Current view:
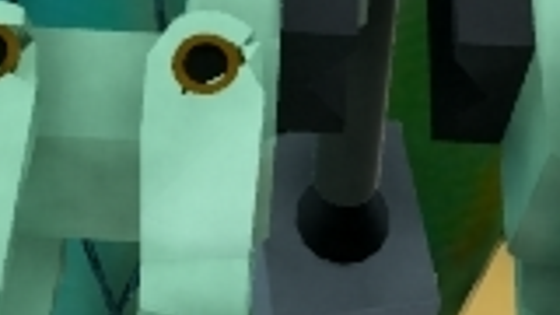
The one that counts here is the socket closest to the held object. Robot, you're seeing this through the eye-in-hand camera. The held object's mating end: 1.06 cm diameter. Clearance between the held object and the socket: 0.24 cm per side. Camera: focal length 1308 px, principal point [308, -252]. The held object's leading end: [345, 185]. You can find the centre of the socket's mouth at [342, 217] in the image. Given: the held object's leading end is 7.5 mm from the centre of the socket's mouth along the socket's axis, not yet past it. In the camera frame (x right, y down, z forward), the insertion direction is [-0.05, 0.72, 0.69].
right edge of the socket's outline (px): [390, 225]
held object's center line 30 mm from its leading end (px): [358, 35]
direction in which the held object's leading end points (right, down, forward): [-0.05, 0.89, 0.45]
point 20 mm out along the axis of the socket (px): [351, 154]
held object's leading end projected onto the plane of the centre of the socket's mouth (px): [342, 208]

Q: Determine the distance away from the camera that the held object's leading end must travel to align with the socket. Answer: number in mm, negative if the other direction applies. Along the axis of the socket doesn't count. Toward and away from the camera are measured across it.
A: -1.6

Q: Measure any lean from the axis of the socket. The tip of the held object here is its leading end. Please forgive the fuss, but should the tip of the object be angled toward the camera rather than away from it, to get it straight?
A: No

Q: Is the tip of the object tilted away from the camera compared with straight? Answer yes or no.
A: no
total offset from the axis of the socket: 1.6 mm
